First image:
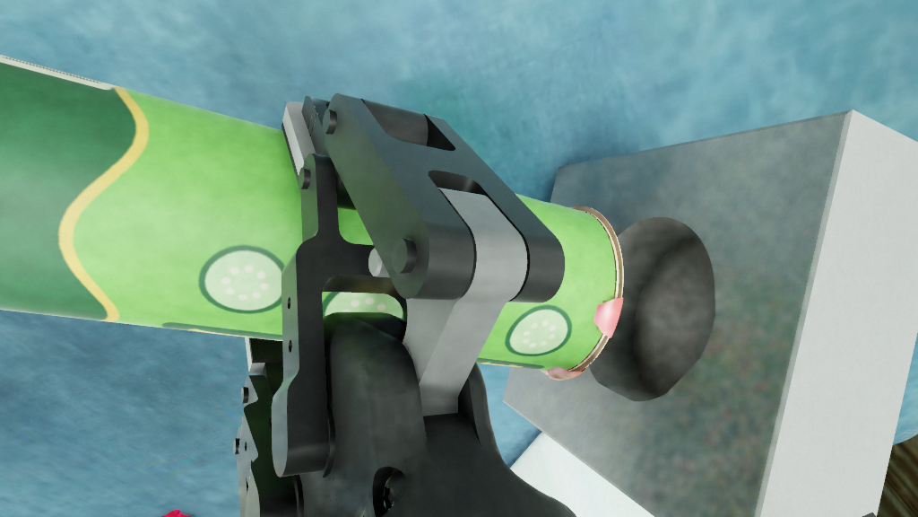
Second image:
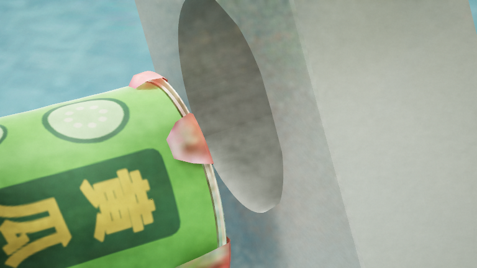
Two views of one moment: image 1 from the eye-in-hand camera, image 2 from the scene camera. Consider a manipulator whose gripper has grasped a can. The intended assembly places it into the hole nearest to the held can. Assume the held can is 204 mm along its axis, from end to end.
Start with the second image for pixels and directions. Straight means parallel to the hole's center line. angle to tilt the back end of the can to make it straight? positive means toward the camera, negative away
-3.1°

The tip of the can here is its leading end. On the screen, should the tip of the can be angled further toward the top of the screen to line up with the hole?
Yes

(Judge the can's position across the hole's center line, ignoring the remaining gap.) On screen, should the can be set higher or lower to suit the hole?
higher

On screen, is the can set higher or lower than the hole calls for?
lower
